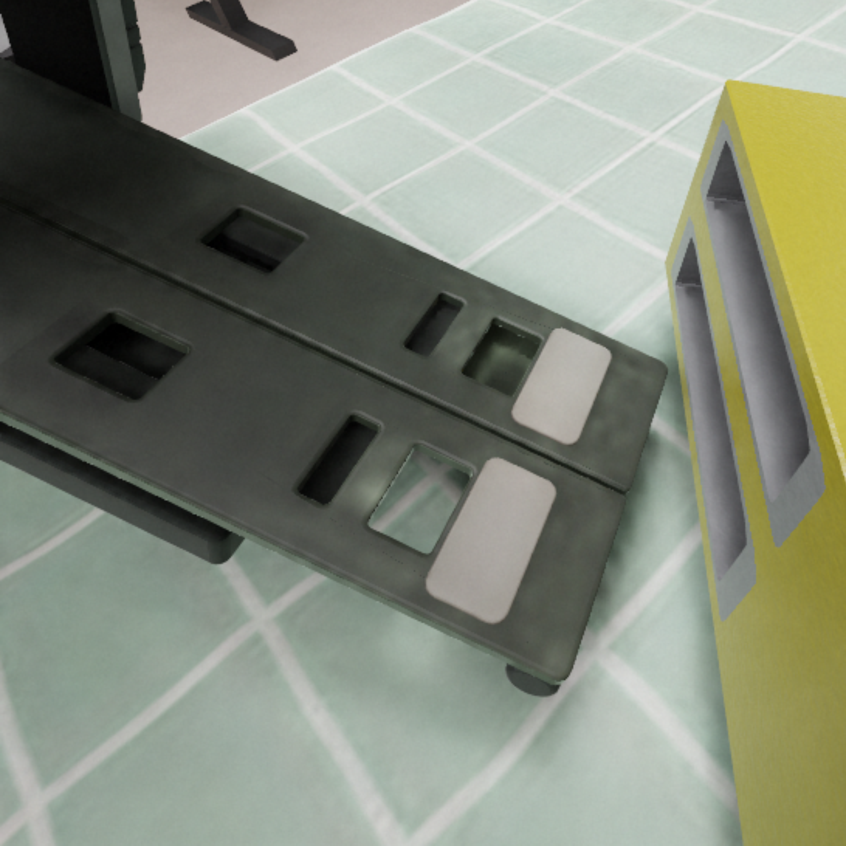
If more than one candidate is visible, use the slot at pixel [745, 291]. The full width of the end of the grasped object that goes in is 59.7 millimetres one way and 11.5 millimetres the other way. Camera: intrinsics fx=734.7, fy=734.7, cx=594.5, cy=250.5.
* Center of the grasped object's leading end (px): (619, 508)
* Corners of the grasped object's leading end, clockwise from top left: (670, 364), (567, 684), (550, 705), (653, 393)
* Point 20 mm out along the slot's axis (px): (614, 276)
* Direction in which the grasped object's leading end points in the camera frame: [0.91, 0.41, -0.05]
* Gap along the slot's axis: 12.4 mm
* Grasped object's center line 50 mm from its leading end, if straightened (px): (306, 486)
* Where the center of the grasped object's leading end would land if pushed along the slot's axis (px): (692, 513)

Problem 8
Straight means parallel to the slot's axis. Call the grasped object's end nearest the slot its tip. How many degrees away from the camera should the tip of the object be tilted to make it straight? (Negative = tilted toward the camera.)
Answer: 6.8°

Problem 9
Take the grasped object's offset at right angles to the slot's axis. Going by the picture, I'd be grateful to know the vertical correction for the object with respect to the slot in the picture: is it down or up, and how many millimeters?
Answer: Up, 35.1 mm

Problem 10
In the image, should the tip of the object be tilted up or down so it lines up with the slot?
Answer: up

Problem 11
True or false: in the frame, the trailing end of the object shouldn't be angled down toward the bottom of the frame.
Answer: False

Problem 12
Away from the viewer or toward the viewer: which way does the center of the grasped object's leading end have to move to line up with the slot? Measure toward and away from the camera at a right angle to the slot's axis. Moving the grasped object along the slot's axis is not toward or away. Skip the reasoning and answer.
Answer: Toward

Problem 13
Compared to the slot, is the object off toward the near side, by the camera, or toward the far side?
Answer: Toward the far side, 20.3 mm.
